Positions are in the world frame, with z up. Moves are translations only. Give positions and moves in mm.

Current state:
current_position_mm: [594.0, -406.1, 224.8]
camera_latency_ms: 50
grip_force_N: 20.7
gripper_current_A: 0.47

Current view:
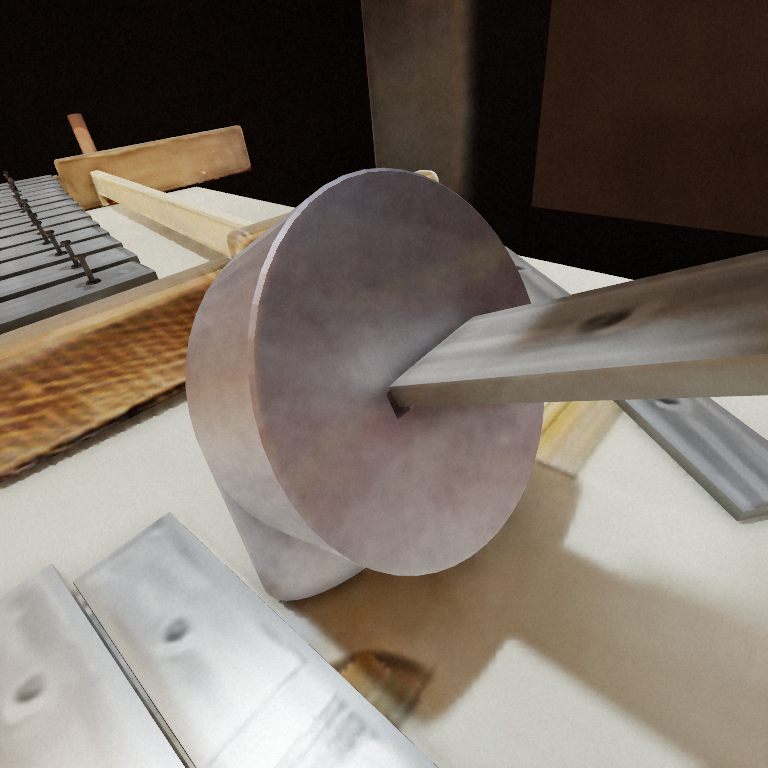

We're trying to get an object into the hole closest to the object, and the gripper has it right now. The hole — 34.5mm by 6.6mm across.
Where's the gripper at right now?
[594.0, -406.1, 224.8]
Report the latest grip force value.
20.7 N
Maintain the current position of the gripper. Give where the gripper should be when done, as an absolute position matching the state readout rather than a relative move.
[594.0, -406.1, 224.8]
